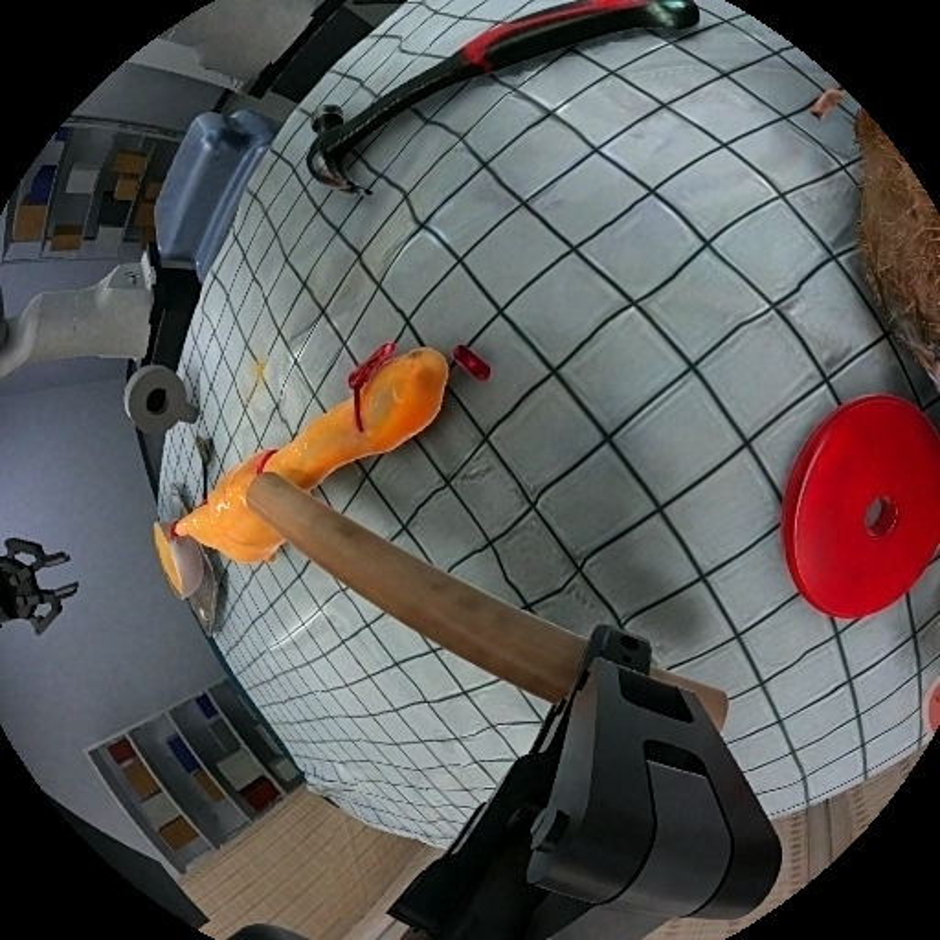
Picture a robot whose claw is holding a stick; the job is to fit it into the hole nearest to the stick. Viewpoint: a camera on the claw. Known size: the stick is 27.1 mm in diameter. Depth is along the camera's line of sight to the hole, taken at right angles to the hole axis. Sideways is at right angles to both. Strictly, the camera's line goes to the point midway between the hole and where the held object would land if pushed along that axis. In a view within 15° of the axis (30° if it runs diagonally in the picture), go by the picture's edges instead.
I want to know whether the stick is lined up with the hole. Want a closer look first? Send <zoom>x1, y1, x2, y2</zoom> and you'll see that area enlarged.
<zoom>60, 250, 440, 630</zoom>
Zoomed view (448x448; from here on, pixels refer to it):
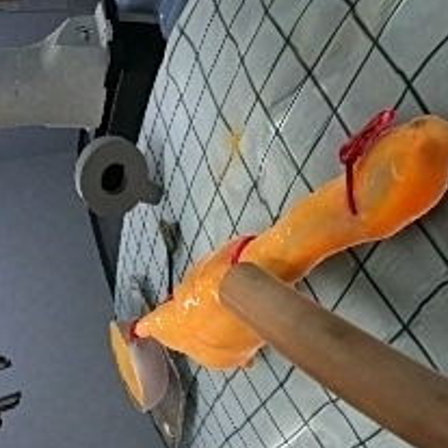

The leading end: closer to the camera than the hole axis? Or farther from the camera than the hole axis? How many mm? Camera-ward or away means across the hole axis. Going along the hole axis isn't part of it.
Can't tell exactly from this view: somewhere between 4 mm closer and 6 mm farther. A closer look or another angle would help.
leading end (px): [240, 286]
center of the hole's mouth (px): [114, 179]
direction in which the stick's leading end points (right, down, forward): [-0.86, -0.34, 0.39]

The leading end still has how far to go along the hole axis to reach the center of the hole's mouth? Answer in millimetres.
Unclear from this far: roughly 234 to 280 mm. A closer look would settle it.
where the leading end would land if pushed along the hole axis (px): [113, 178]
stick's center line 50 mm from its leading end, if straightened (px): [303, 332]
